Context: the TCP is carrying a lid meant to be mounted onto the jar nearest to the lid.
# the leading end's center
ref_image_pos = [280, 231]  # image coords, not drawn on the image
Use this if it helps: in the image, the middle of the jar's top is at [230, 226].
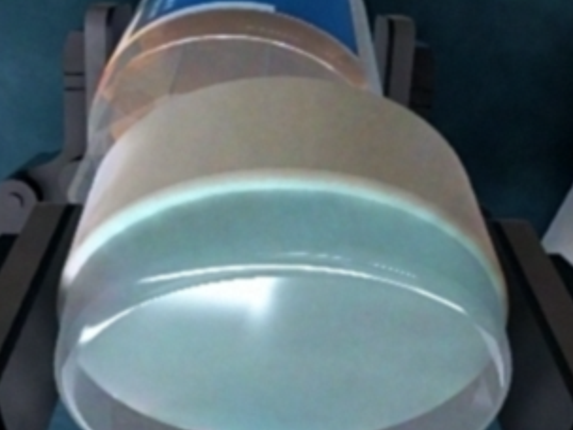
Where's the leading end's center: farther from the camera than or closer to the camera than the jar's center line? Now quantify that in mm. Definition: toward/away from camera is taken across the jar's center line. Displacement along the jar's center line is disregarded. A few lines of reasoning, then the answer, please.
Leading end at [280, 231], jar at [230, 226]
Gap along the axis ≈ 4.1 mm
Pushed straight on, it lands at [280, 216]
Its miss has a component of 13.7 px closer to the camera
Scale that way ≈ 3.88 px/mm
Offset = 13.7 / 3.88 = 3.5 mm
=> 3.5 mm closer

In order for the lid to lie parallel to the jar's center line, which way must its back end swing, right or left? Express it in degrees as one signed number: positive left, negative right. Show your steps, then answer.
Leading end at [280, 231]
30 mm back along its center line: [281, 391]
If it were straight, that would be at [276, 385]
The difference has a component of 5.7 px right
At about 7.09 px/mm, that's 5.7 / 7.09 = 0.8 mm
Its back end leans asin(0.8 / 30) = 2° that way, so its leading end points left
=> 2

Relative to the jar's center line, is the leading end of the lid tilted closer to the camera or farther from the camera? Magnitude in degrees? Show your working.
Leading end at [280, 231]
30 mm back along its center line: [281, 391]
If it were straight, that would be at [276, 385]
The difference has a component of 6.5 px farther from the camera
At about 4.08 px/mm, that's 6.5 / 4.08 = 1.6 mm
Its back end leans asin(1.6 / 30) = 3° that way, so its leading end points closer to the camera
=> 3 degrees closer

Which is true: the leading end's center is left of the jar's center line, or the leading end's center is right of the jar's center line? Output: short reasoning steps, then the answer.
Leading end at [280, 231], jar at [230, 226]
Gap along the axis ≈ 4.1 mm
Pushed straight on, it lands at [280, 216]
Its miss has a component of 49.3 px right
Scale that way ≈ 5.33 px/mm
Offset = 49.3 / 5.33 = 9.2 mm
=> Right
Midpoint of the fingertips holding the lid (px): [279, 249]
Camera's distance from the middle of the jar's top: 11.7 cm
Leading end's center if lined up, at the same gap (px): [228, 241]
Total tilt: 3 degrees
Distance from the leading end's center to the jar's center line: 9.9 mm
